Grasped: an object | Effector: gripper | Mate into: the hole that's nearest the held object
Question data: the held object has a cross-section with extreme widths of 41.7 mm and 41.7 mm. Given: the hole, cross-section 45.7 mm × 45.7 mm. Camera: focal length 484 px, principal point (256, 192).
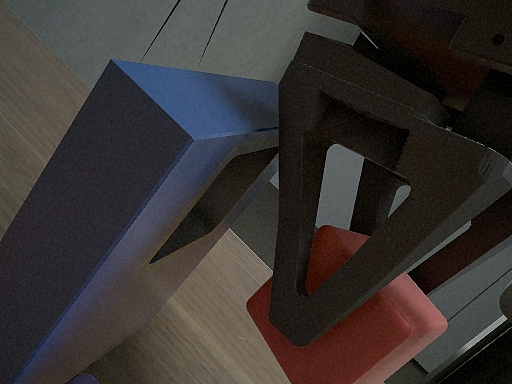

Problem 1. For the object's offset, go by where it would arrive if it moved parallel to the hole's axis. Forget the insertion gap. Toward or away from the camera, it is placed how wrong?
Too far away from the camera
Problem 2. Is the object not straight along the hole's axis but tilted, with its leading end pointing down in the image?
no
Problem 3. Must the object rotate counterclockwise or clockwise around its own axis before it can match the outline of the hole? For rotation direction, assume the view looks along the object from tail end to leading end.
counterclockwise
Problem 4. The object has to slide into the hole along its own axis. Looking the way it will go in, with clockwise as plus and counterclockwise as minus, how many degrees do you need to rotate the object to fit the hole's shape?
-4°
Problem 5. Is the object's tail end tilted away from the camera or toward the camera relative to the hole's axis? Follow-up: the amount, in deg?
toward, 23°
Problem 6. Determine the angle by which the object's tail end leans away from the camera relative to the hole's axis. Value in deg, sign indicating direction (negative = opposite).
-23
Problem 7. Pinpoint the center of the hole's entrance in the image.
(220, 200)
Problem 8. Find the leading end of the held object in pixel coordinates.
(311, 267)
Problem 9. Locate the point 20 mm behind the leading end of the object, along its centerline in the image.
(344, 312)
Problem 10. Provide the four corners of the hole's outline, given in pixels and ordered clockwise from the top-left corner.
(233, 156), (285, 144), (212, 231), (145, 266)
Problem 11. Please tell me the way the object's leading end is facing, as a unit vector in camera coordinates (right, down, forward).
[-0.50, -0.68, 0.53]
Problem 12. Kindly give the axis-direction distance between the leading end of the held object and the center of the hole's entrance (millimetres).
36.7 mm
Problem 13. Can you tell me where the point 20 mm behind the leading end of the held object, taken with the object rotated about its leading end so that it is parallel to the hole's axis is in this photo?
(352, 307)
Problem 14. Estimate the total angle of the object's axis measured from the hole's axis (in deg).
25°
